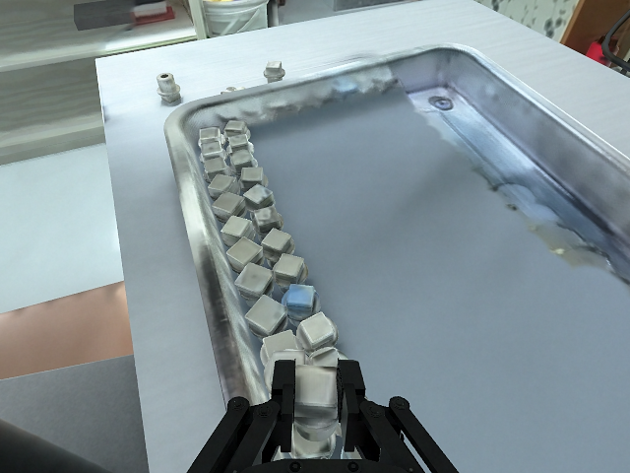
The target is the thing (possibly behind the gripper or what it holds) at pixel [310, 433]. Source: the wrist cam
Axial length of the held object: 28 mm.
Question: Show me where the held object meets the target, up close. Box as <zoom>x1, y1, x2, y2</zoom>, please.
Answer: <zoom>240, 323, 390, 473</zoom>
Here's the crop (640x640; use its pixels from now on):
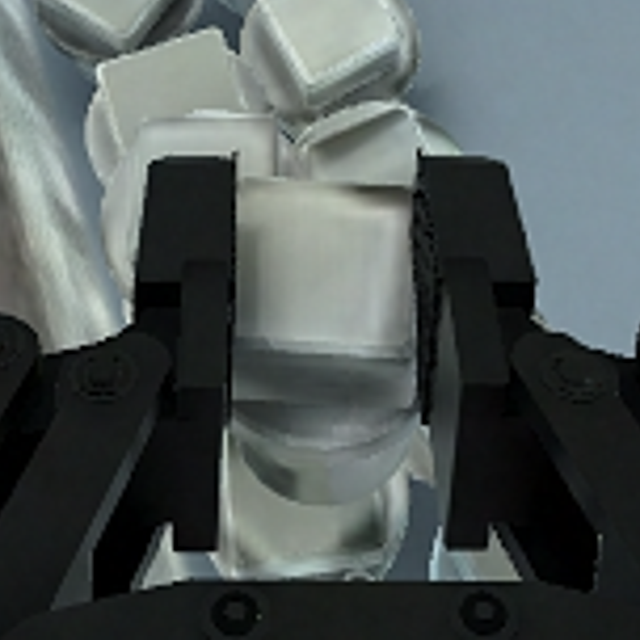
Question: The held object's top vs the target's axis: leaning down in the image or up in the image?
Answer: up
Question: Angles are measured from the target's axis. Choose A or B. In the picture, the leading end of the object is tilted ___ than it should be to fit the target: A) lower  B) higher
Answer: A
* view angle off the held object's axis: 30°
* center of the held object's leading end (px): (324, 420)
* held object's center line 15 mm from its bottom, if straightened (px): (323, 377)
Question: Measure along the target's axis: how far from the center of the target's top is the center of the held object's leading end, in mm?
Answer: Hard to tell from nearly end-on: roughly 10 to 34 mm. A side view would help.
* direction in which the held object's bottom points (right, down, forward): [0.01, 0.83, 0.56]
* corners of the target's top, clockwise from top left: (219, 403), (365, 383), (387, 546), (233, 568)
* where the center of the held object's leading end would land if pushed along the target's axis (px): (325, 489)
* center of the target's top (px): (301, 472)
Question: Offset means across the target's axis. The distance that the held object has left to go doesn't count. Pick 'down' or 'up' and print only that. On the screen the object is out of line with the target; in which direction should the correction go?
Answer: up
